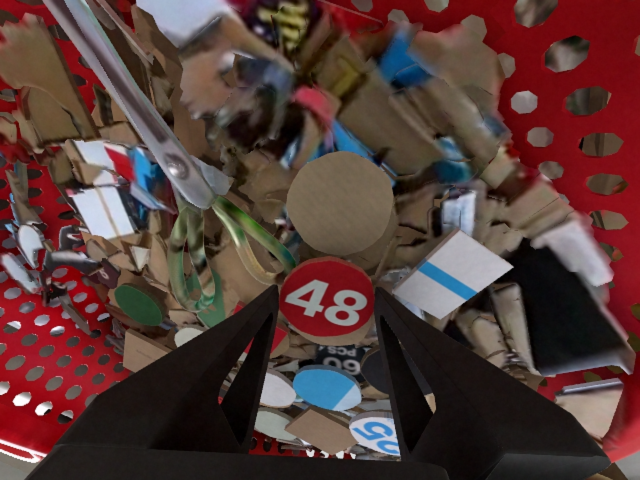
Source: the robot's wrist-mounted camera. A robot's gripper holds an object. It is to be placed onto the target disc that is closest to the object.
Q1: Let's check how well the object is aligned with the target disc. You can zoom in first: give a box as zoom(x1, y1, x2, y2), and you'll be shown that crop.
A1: zoom(190, 140, 450, 400)
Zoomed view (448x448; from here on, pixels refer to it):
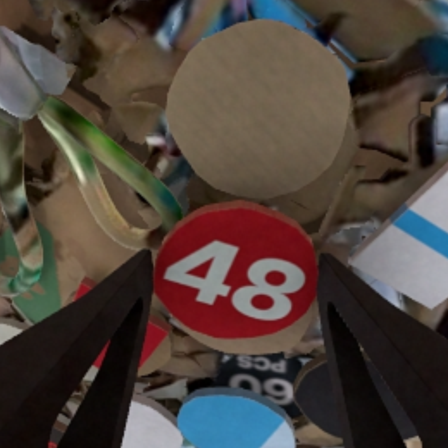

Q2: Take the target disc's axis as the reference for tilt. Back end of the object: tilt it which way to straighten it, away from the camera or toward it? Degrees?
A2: Away from the camera, 2°

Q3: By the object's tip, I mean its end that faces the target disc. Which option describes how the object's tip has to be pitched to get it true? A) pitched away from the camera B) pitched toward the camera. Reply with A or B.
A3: B

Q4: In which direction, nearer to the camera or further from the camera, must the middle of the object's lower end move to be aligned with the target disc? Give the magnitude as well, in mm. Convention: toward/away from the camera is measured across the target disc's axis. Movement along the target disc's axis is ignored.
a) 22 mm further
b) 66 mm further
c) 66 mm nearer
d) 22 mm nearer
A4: a

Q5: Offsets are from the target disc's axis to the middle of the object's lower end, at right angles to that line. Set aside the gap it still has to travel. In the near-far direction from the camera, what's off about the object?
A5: It's too near the camera.
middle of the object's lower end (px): x=234, y=272
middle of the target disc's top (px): x=236, y=302
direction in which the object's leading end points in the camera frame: [0.03, -0.44, 0.90]
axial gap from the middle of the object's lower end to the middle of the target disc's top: 8 mm
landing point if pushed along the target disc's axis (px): x=238, y=257
